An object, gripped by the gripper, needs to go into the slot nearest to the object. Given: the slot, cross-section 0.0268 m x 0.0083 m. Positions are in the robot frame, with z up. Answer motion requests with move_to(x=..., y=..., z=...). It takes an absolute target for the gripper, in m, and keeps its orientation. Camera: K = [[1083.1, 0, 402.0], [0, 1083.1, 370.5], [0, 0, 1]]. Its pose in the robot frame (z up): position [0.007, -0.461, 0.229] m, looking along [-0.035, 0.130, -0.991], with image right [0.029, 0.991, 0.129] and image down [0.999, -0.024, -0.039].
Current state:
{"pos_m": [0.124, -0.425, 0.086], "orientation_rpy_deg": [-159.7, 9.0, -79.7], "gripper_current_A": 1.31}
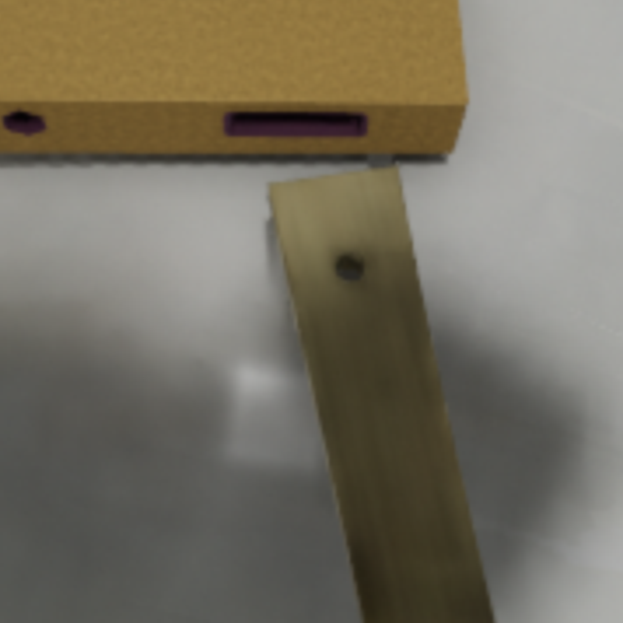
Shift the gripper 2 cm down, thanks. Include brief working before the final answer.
Now at [0.124, -0.425, 0.086]
Move by [0.000, 0.000, -0.020]
x: 0.124 + 0.000 = 0.124
y: -0.425 + 0.000 = -0.425
z: 0.086 - 0.020 = 0.066
So: move_to(x=0.124, y=-0.425, z=0.066)
